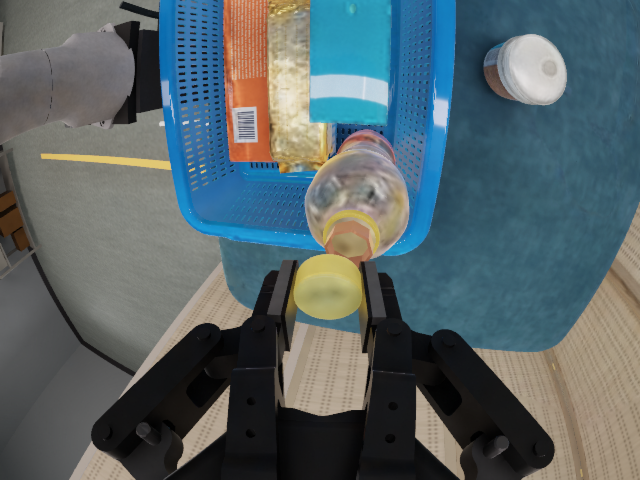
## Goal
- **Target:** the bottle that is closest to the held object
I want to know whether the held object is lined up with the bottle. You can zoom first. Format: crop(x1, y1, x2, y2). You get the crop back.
crop(260, 210, 390, 340)
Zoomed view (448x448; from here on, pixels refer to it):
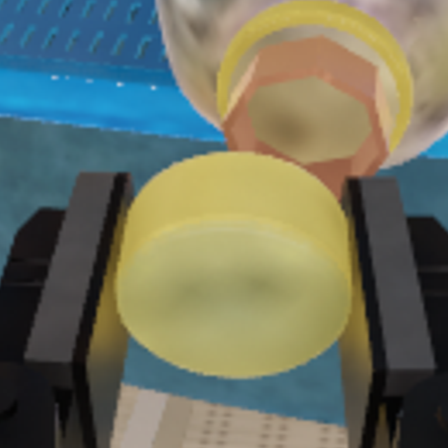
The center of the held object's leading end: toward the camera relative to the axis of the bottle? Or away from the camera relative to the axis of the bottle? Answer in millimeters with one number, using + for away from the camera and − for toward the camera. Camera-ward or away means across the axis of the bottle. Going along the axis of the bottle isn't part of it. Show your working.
Leading end at (237, 232), bottle at (305, 141)
Gap along the axis ≈ 15.2 mm
Pushed straight on, it lands at (255, 169)
Its miss has a component of 39.0 px away from the camera
Scale that way ≈ 5.78 px/mm
Offset = 39.0 / 5.78 = 6.7 mm
Answer: +6.7
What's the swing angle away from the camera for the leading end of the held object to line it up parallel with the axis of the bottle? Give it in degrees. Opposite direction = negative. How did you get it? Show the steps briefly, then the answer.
If it were straight, the held object would be seen about 39° from end-on
It's seen about 44° from end-on
Its back end leans 44 - 39 = 5° away from the camera, so its leading end points toward the camera
Answer: +5
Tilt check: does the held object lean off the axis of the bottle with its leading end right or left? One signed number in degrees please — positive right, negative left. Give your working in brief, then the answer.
Leading end at (237, 232)
10 mm back along its center line: (233, 288)
If it were straight, that would be at (223, 281)
The difference has a component of 11.6 px right
At about 8.03 px/mm, that's 11.6 / 8.03 = 1.4 mm
Its back end leans asin(1.4 / 10) = 8° that way, so its leading end points left
Answer: -8
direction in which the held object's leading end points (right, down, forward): [0.07, -0.59, 0.80]
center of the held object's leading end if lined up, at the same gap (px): (292, 204)
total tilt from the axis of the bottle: 9°
